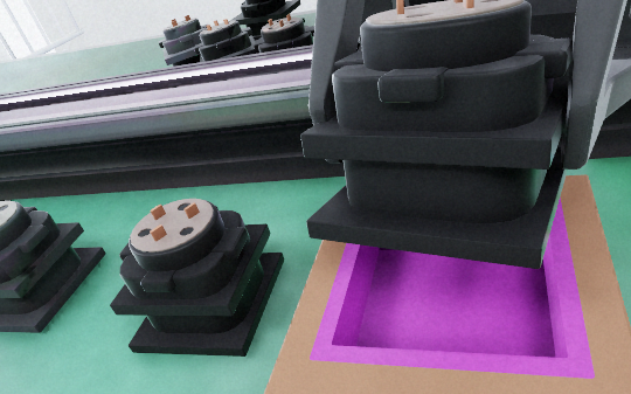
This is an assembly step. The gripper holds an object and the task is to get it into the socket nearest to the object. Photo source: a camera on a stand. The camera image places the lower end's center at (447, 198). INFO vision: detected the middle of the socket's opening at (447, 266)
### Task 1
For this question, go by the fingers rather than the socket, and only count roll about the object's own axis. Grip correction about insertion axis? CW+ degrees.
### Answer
-7°
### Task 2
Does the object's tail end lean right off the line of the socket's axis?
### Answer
Yes
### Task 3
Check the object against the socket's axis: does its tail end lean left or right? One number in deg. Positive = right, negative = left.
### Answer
+3
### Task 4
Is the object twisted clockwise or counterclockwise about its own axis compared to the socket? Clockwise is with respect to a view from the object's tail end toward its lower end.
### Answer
Clockwise
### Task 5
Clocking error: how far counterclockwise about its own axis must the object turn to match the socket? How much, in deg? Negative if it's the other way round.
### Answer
+13
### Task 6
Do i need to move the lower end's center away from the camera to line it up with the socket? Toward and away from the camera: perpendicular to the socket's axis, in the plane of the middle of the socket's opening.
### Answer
No
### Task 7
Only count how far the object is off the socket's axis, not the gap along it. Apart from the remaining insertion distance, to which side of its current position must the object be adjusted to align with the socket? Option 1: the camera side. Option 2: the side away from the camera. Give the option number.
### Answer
1
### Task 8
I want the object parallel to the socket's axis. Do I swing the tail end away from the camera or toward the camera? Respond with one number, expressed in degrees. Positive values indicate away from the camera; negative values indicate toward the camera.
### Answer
-10
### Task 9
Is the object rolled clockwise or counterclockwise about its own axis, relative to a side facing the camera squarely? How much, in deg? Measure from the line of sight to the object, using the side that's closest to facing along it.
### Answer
17° clockwise
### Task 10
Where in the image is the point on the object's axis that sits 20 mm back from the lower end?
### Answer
(444, 100)
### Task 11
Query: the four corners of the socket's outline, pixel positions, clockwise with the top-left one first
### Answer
(370, 207), (544, 201), (568, 358), (330, 345)
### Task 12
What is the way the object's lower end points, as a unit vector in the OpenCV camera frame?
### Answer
[0.14, 0.87, 0.47]
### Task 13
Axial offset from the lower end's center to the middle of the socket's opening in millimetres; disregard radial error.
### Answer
17.4 mm
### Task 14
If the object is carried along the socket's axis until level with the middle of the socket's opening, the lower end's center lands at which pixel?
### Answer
(453, 261)
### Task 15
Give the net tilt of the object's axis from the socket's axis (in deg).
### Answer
10
